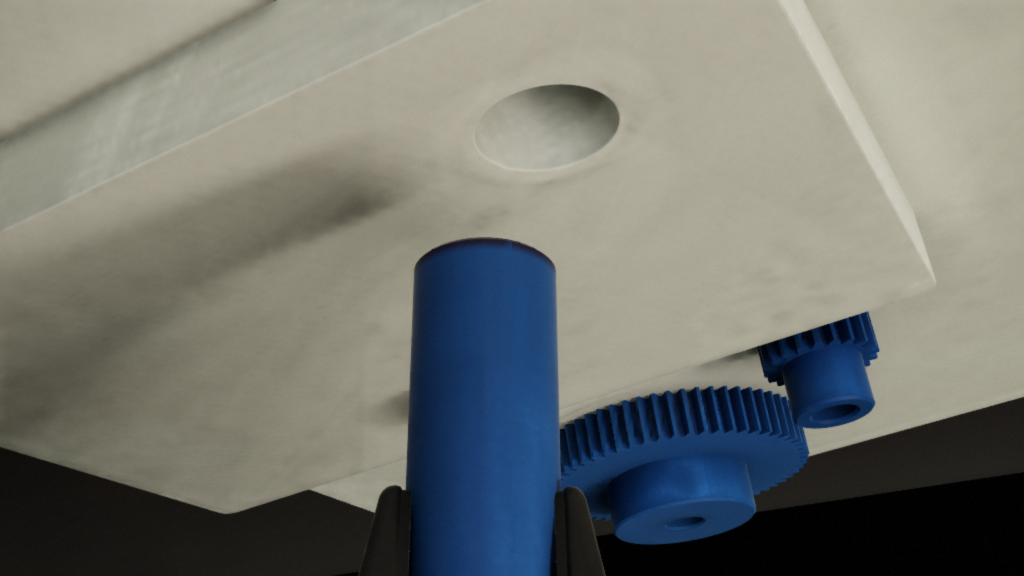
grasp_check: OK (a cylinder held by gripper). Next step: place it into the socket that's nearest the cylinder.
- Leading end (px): x=485, y=269
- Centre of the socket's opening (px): x=547, y=130
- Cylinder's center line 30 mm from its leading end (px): x=483, y=533
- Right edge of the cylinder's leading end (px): x=555, y=266
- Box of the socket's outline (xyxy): [475, 86, 618, 171]
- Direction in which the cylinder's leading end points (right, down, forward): [0.00, -0.89, 0.46]
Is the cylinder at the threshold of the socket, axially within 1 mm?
No
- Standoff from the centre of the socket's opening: 17.9 mm
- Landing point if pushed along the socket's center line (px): x=468, y=138
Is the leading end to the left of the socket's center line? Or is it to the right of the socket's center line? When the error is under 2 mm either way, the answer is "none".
Left
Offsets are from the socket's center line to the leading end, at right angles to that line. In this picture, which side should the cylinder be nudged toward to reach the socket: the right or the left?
It should be nudged toward the right.
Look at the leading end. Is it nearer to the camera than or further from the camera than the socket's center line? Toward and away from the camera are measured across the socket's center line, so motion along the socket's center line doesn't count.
Nearer
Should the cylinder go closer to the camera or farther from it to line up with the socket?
Farther
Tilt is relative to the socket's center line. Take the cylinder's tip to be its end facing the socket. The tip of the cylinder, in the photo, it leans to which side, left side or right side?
right
